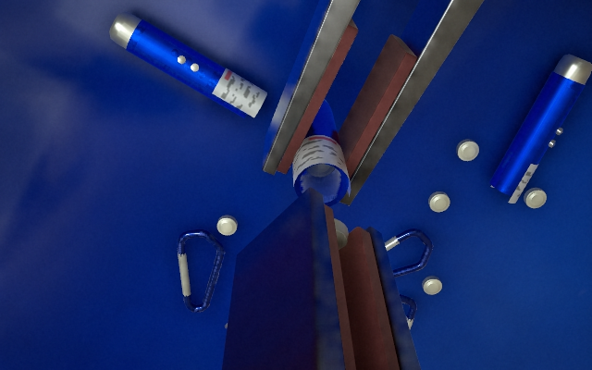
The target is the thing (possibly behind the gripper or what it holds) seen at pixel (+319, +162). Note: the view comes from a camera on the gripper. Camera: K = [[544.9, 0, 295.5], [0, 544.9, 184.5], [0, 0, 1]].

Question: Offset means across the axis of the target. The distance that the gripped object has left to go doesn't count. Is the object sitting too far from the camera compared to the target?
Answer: Yes

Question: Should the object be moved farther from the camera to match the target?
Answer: No

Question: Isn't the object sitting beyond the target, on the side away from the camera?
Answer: Yes

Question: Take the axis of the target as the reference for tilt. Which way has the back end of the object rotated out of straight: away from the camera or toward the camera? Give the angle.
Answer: Away from the camera, 22.8°

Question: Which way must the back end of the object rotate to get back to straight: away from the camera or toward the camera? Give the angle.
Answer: Toward the camera, 22.8°

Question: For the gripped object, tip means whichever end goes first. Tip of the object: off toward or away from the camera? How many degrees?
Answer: Toward, 22.8°

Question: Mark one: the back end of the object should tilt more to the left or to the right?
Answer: right
